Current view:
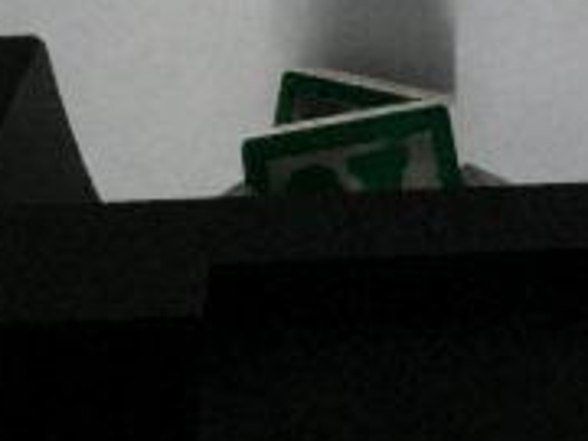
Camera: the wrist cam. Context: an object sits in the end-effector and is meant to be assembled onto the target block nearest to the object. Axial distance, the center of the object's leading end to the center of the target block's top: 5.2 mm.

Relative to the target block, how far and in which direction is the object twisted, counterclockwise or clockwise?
It's twisted 20° counterclockwise.
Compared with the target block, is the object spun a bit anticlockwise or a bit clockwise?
anticlockwise
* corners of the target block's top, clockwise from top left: (281, 68), (445, 103), (417, 297), (245, 251)
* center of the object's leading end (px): (358, 211)
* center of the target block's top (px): (346, 176)
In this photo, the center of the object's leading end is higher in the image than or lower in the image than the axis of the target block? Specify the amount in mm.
lower, 4.5 mm
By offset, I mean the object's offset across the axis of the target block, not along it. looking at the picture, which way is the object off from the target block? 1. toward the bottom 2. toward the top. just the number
1
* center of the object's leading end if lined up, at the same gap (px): (340, 180)
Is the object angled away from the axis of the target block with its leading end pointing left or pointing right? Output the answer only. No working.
left
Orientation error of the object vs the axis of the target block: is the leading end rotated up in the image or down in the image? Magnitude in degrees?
down, 1°
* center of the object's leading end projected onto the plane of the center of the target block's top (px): (363, 206)
